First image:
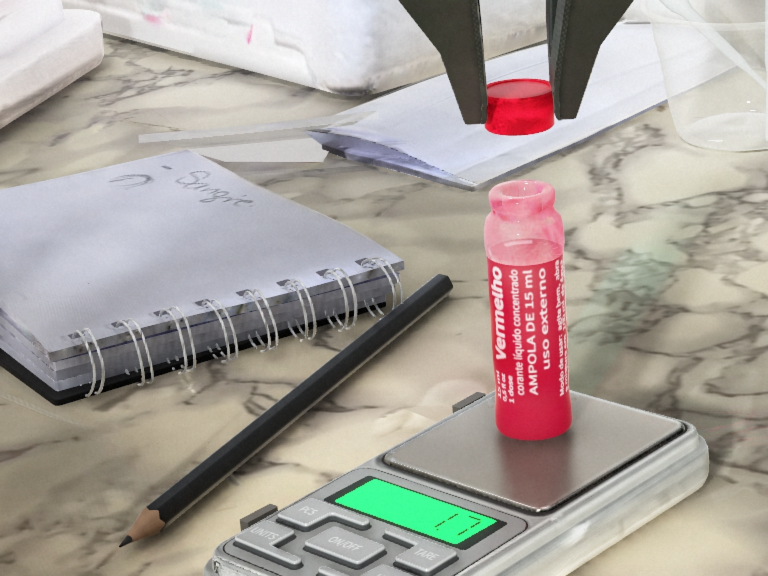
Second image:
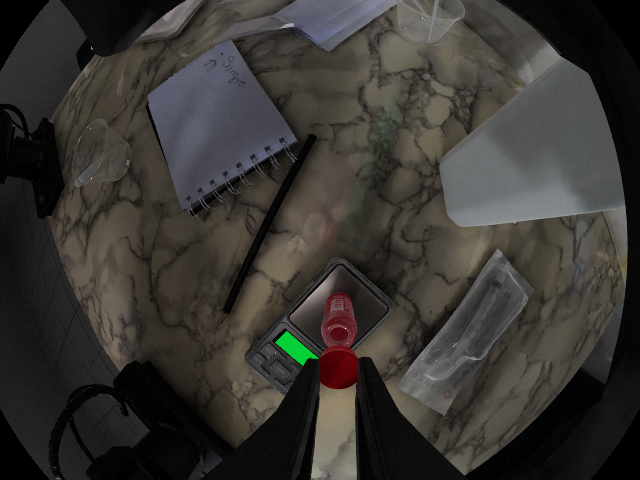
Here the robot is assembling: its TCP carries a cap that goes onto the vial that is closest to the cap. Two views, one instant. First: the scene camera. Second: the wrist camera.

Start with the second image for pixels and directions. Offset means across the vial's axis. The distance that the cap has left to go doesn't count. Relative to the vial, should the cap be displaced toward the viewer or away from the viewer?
Toward the viewer
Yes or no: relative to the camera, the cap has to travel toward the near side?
Yes
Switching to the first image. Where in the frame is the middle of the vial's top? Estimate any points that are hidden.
(521, 189)
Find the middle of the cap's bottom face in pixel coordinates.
(519, 126)
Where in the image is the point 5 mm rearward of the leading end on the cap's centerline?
(518, 105)
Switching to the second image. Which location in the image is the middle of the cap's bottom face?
(338, 361)
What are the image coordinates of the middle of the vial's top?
(338, 336)
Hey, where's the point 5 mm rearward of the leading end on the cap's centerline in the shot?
(338, 366)
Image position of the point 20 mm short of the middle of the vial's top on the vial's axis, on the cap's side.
(338, 354)
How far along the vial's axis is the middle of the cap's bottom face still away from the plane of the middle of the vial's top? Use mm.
17.1 mm
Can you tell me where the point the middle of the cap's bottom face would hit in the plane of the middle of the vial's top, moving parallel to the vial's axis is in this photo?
(338, 345)
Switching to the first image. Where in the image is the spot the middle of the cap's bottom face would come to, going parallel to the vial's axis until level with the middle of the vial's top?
(523, 196)
